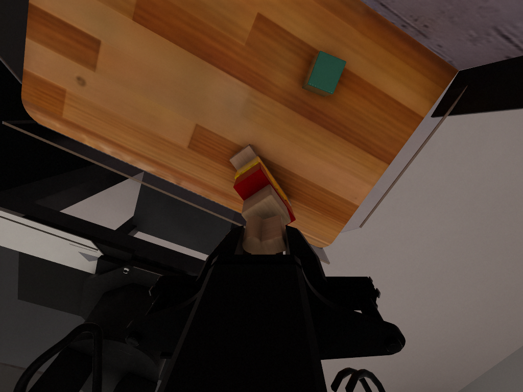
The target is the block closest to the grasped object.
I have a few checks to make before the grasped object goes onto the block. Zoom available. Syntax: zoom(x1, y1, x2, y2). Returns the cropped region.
zoom(200, 150, 310, 260)
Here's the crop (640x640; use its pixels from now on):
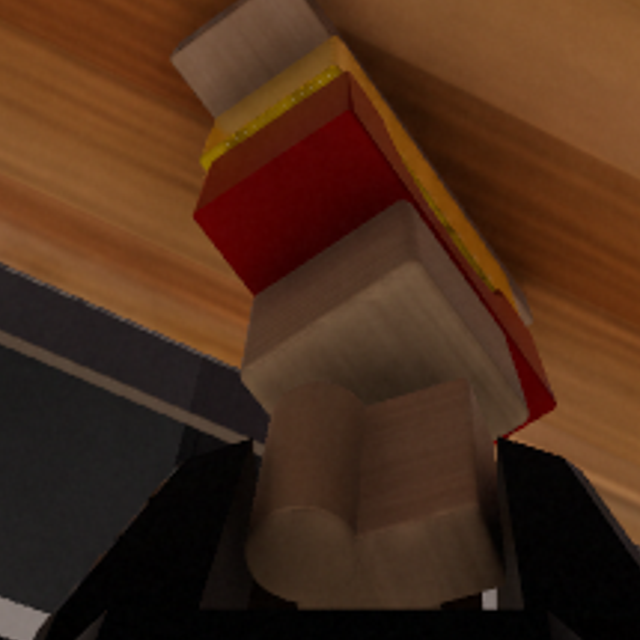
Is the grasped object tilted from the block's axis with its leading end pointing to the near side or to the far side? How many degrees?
near side, 4°
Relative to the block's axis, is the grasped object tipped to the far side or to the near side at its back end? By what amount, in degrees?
far side, 4°
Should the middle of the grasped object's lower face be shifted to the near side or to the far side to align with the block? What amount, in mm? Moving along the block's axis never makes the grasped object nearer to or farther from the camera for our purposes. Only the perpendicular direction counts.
near side, 2.3 mm
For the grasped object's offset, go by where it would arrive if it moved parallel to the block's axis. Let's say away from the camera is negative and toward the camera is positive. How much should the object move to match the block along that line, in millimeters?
+2.3 mm
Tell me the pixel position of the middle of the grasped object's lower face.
[379, 472]
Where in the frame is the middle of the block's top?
[385, 400]
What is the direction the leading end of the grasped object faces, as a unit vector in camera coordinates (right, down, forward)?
[0.04, -0.42, 0.91]
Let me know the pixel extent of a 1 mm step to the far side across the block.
6.6
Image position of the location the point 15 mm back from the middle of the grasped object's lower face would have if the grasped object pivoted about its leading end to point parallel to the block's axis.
[383, 541]
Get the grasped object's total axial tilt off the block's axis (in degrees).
5°
